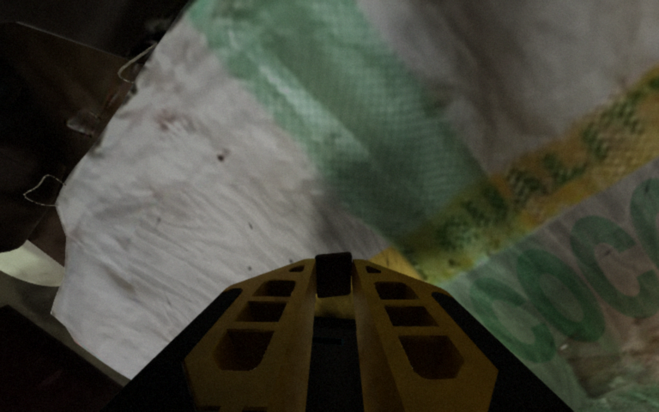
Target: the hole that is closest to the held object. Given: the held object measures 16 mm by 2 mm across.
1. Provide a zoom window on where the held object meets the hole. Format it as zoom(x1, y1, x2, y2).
zoom(240, 240, 390, 390)
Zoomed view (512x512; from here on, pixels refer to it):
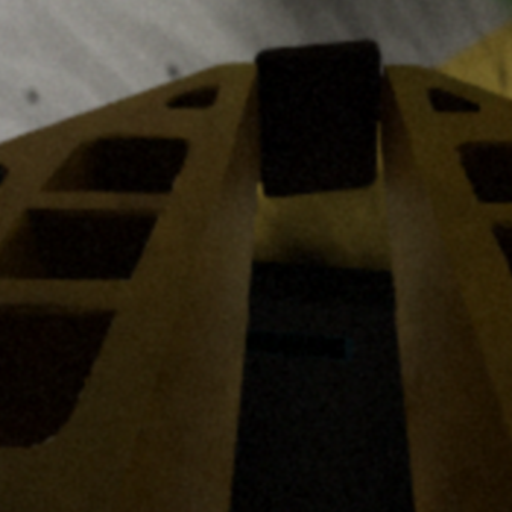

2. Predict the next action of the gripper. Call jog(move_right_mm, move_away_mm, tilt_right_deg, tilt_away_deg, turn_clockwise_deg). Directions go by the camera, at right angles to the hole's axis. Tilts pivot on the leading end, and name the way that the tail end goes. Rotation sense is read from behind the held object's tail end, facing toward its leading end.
jog(-4.5, -4.4, 0, -5, 12)

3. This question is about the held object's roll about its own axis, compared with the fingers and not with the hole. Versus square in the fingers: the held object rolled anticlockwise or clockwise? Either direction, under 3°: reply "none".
Anticlockwise

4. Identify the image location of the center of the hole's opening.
(290, 344)

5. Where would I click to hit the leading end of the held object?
(318, 188)

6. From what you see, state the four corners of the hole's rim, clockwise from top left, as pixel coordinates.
(237, 330), (344, 338), (344, 359), (234, 350)

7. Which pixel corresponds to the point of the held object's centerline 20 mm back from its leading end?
(318, 73)

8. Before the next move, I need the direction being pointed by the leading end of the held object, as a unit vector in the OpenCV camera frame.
[0.01, 0.91, 0.42]

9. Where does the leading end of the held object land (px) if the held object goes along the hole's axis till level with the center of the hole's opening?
(318, 314)

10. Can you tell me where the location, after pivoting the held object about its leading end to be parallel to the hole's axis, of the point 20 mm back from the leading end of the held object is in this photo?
(319, 84)

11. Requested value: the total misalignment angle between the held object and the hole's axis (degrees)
5°
